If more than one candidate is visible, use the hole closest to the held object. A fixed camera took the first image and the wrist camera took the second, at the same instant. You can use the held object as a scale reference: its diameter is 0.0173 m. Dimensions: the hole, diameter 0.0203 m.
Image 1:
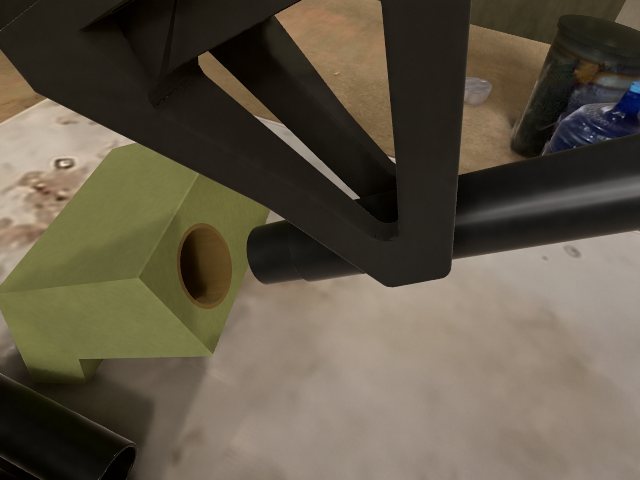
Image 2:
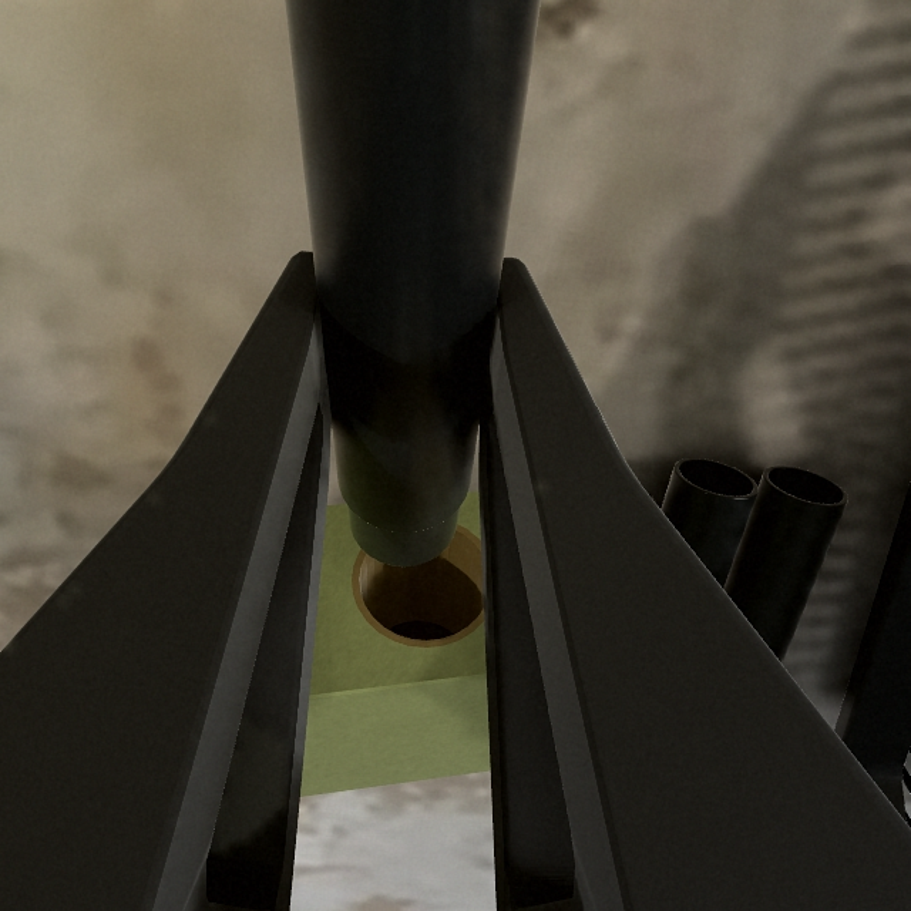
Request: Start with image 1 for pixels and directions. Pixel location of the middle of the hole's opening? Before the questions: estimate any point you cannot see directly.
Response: [206, 265]
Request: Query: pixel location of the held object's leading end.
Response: [263, 255]
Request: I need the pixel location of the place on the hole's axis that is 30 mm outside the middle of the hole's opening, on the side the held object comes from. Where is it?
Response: [308, 253]
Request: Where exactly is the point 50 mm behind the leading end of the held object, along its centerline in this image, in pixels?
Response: [459, 216]
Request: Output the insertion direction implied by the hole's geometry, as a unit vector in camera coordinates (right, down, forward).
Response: [-0.90, 0.12, 0.41]
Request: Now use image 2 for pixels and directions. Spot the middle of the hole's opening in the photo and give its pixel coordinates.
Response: [425, 578]
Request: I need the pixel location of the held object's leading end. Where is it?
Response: [403, 517]
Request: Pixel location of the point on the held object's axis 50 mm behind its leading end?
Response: [408, 274]
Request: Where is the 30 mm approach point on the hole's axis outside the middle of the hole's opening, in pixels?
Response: [433, 469]
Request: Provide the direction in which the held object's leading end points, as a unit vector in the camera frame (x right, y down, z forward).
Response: [-0.06, 0.52, 0.85]
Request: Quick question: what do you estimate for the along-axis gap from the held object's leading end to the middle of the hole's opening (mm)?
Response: 15.4 mm
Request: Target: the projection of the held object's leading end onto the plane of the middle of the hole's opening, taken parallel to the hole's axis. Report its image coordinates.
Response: [402, 569]
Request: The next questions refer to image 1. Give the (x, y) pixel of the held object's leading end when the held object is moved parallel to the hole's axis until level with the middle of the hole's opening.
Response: [215, 261]
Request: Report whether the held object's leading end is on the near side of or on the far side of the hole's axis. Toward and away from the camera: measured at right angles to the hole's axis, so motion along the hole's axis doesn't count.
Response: far side
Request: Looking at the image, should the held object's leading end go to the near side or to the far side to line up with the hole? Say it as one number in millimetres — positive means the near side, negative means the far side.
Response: 3.8
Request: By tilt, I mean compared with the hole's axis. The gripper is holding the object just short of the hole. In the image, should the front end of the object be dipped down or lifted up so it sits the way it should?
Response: up
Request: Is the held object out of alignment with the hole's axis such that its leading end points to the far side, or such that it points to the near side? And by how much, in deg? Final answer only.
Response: far side, 2°
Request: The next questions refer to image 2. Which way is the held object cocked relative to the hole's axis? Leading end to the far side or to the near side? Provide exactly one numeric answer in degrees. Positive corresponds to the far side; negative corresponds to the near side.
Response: 4
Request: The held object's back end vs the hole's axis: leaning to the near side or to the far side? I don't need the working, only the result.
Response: near side
